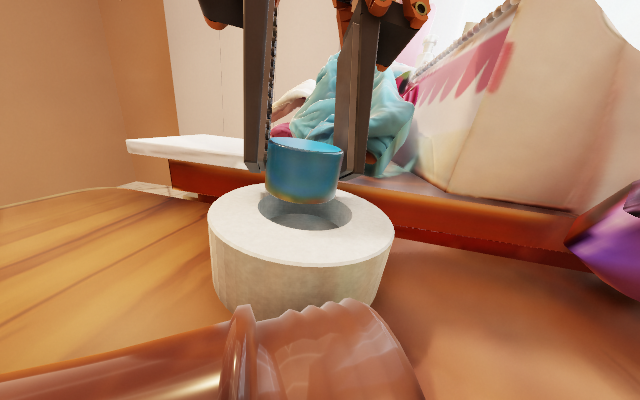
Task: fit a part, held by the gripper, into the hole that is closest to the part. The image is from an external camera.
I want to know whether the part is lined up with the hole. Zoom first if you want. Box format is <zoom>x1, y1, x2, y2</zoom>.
<zoom>210, 90, 410, 290</zoom>
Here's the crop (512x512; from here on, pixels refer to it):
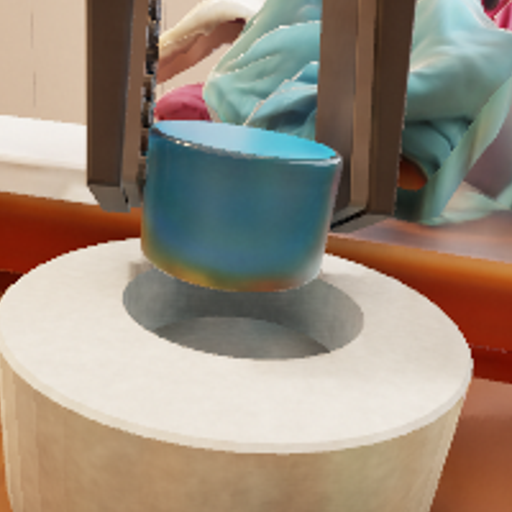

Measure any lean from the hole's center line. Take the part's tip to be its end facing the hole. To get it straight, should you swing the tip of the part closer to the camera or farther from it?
closer

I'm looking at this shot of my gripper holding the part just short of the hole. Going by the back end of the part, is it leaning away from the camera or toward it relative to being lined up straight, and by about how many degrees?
Toward the camera, 3°

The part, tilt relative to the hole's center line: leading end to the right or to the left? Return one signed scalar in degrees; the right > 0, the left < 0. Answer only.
-1

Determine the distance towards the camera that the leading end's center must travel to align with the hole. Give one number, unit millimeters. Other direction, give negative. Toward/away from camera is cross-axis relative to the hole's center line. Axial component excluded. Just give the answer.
+12.5

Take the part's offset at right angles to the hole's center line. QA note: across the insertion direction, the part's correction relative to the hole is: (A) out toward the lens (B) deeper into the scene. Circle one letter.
A

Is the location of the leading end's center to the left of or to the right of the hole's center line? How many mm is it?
3.2 mm left

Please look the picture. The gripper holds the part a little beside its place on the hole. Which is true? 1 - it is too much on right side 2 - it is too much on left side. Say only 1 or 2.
2
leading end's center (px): [232, 253]
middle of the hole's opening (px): [246, 298]
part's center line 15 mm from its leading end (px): [243, 171]
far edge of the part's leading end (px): [237, 226]
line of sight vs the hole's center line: 67°
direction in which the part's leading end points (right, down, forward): [-0.16, 0.90, 0.40]
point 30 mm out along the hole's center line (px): [270, 99]
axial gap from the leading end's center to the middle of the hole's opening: 3.2 mm
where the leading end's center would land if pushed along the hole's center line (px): [231, 270]
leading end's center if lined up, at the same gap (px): [248, 280]
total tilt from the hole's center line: 4°
